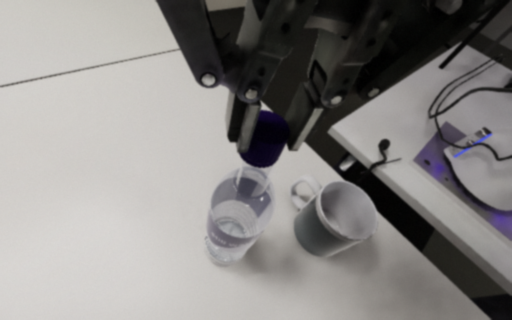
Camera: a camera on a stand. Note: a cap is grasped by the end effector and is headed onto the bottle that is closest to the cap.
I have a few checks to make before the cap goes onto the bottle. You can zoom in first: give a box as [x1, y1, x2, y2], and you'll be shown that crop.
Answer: [190, 100, 300, 210]
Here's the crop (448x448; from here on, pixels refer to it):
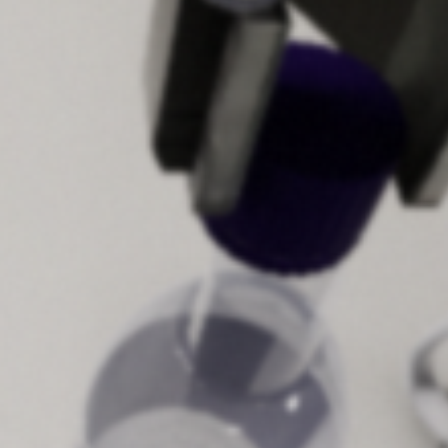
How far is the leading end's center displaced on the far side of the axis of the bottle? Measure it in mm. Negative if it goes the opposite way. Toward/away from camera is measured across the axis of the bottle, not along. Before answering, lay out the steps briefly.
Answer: Leading end at (278, 206), bottle at (252, 332)
Gap along the axis ≈ 34.4 mm
Pushed straight on, it lands at (239, 308)
Its miss has a component of 16.9 px further from the camera
Scale that way ≈ 4.25 px/mm
Offset = 16.9 / 4.25 = 4.0 mm
Final answer: +4.0
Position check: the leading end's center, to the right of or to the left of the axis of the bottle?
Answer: left
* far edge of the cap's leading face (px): (303, 148)
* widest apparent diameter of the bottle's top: 156 px
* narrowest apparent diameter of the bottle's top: 132 px
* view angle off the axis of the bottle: 32 degrees
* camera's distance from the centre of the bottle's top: 18.4 cm
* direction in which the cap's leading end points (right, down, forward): [-0.23, 0.58, 0.79]
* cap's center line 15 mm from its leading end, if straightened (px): (300, 150)
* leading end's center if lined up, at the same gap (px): (294, 233)
